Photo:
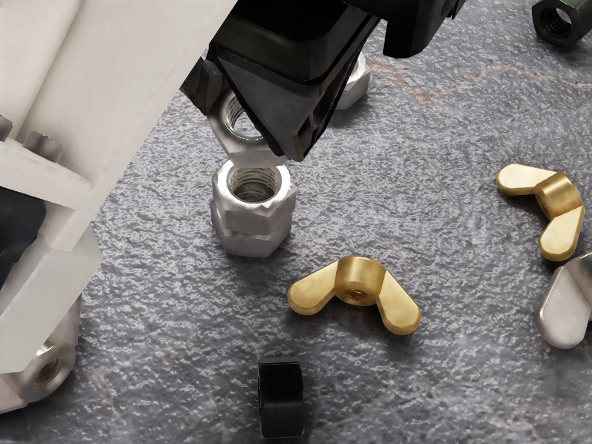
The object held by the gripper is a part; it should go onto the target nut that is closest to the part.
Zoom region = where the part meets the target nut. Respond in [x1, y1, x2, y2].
[150, 50, 350, 250]
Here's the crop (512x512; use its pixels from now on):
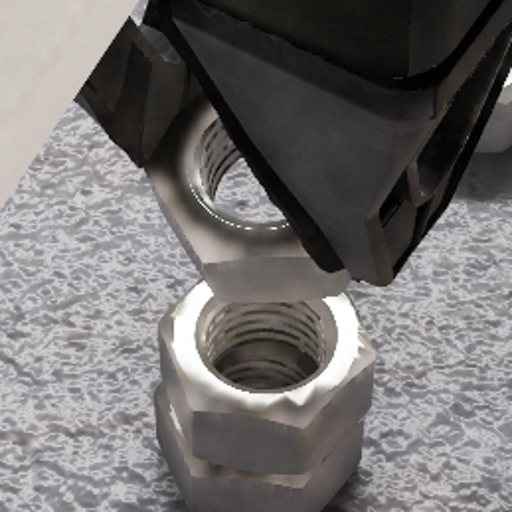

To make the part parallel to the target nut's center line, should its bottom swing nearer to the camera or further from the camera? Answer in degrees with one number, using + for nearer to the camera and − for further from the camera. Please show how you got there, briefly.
Bottom at (280, 208)
10 mm back along its center line: (268, 167)
If it were straight, that would be at (281, 150)
The difference has a component of 16.0 px nearer to the camera
At about 7.12 px/mm, that's 16.0 / 7.12 = 2.2 mm
Its top leans asin(2.2 / 10) = 13° that way, so its bottom points further from the camera
So: 13

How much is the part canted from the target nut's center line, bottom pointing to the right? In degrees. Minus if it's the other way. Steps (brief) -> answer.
Bottom at (280, 208)
10 mm back along its center line: (268, 167)
If it were straight, that would be at (281, 150)
The difference has a component of 12.7 px to the left
At about 9.24 px/mm, that's 12.7 / 9.24 = 1.4 mm
Its top leans asin(1.4 / 10) = 8° that way, so its bottom points to the right
So: 8

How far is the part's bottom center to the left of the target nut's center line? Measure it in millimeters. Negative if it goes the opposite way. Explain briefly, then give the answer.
Bottom at (280, 208), target nut at (267, 334)
Gap along the axis ≈ 20.7 mm
Pushed straight on, it lands at (279, 316)
Its miss has a component of 11.8 px to the right
Scale that way ≈ 8.3 px/mm
Offset = 11.8 / 8.3 = 1.4 mm
So: -1.4

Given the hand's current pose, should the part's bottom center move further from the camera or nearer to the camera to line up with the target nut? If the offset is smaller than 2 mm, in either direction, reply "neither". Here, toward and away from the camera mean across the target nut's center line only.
nearer

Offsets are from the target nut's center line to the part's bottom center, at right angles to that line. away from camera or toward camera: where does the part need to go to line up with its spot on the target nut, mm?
toward camera, 2.8 mm

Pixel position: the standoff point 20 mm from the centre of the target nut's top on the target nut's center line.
(267, 231)

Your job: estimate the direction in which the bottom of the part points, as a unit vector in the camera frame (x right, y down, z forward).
[0.09, 0.33, 0.94]

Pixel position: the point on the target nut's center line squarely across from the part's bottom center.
(267, 227)
